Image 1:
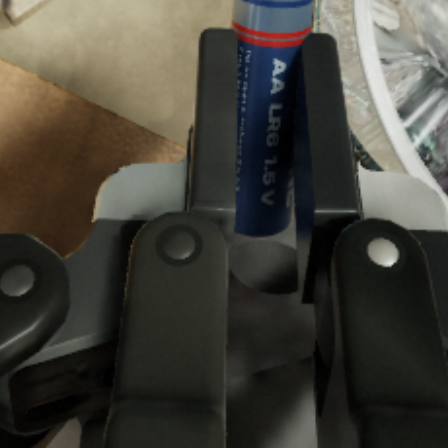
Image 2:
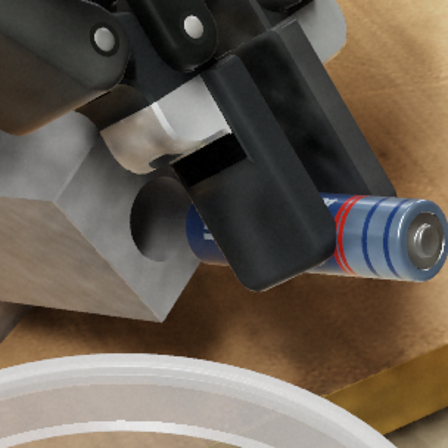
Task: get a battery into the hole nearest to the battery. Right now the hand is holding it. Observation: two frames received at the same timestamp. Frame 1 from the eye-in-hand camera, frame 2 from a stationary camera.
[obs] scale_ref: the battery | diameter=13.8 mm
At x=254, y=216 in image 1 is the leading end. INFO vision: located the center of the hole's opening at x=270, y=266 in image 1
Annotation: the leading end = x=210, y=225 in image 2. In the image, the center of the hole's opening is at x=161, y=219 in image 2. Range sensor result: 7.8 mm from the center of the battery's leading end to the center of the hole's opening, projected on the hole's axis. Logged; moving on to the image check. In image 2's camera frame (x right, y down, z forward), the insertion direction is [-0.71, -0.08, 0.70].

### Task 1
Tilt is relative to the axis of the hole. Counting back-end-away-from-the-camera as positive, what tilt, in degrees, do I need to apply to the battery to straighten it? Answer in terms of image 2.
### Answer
-3 degrees
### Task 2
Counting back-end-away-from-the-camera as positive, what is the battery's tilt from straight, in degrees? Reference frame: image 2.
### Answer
3 degrees
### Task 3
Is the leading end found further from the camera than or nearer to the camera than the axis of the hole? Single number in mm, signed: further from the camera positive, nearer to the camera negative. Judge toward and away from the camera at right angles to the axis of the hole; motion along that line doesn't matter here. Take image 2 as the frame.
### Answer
5
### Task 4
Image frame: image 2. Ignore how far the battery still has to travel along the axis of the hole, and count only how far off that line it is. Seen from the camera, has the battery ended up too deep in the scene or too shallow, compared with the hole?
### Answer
Too deep
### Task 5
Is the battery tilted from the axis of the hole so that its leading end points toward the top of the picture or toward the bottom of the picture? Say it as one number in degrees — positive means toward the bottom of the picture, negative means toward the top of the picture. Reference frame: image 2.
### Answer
1
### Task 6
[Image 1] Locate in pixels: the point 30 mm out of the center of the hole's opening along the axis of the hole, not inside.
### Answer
x=296, y=109
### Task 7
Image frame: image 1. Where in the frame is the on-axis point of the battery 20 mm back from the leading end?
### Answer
x=263, y=111
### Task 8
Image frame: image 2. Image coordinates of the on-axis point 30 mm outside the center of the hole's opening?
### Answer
x=280, y=231
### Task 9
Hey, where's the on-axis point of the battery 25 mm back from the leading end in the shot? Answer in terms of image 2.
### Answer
x=316, y=232
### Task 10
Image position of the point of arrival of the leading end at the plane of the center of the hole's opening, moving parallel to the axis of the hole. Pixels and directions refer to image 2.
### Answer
x=180, y=221
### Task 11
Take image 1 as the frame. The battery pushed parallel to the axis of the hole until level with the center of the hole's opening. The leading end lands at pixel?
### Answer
x=248, y=255
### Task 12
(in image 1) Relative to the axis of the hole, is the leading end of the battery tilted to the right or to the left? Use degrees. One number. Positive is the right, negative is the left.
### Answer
4
